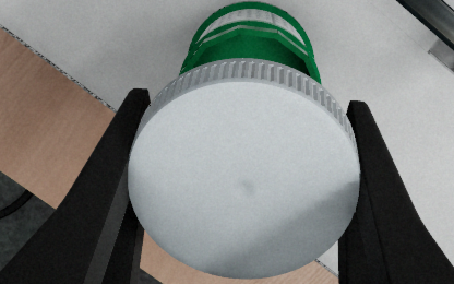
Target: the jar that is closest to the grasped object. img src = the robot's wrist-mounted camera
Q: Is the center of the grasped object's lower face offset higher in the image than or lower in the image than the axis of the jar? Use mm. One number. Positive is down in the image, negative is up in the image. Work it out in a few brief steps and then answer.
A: Leading end at [245, 162], jar at [249, 102]
Gap along the axis ≈ 38.4 mm
Pushed straight on, it lands at [248, 111]
Its miss has a component of 9.2 px down in the image
Scale that way ≈ 4.08 px/mm
Offset = 9.2 / 4.08 = 2.3 mm
=> +2.3
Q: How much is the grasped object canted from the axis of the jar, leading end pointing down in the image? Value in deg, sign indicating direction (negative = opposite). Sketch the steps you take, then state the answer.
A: Leading end at [245, 162]
10 mm back along its center line: [243, 191]
If it were straight, that would be at [245, 180]
The difference has a component of 11.2 px down in the image
At about 5.5 px/mm, that's 11.2 / 5.5 = 2.0 mm
Its rear end leans asin(2.0 / 10) = 12° that way, so its leading end points up in the image
=> -12
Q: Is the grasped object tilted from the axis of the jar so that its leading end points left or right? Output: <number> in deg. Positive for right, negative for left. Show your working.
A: Leading end at [245, 162]
10 mm back along its center line: [243, 191]
If it were straight, that would be at [245, 180]
The difference has a component of 1.9 px left
At about 5.85 px/mm, that's 1.9 / 5.85 = 0.3 mm
Its rear end leans asin(0.3 / 10) = 2° that way, so its leading end points right
=> +2
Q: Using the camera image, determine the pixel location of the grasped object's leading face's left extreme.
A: [135, 161]
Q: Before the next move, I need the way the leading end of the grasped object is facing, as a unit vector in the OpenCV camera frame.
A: [0.01, -0.48, 0.88]
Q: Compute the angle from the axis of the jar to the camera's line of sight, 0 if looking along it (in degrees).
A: 13 degrees
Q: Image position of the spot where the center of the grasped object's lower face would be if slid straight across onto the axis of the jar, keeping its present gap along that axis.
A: [247, 150]
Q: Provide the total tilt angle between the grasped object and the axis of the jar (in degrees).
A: 12 degrees
